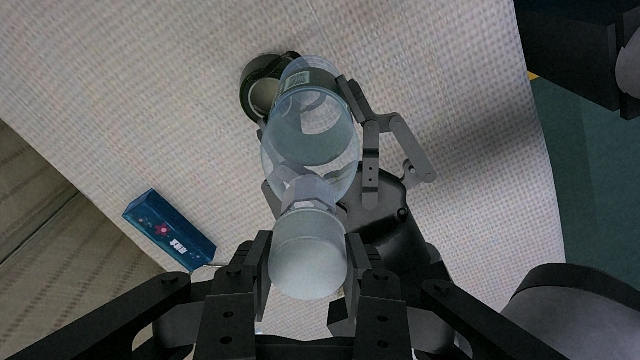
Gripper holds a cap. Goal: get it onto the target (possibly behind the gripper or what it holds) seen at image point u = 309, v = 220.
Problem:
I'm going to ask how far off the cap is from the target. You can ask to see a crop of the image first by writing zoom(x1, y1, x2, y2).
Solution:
zoom(220, 150, 370, 300)
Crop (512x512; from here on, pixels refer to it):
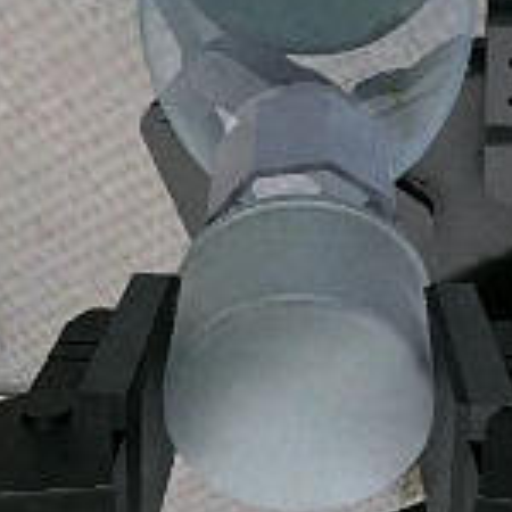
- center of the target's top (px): [304, 242]
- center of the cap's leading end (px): [302, 302]
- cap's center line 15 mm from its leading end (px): [300, 376]
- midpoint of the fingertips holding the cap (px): [300, 366]
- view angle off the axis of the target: 39°
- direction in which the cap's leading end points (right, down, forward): [-0.01, -0.44, 0.90]
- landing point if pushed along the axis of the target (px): [303, 267]
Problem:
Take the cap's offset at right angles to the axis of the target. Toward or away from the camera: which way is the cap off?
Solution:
Away from the camera
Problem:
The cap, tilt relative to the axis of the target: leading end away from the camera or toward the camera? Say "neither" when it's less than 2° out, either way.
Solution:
away
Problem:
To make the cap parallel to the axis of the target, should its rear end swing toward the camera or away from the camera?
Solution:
away
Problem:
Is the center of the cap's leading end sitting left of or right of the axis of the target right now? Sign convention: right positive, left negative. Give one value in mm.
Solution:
-0.1
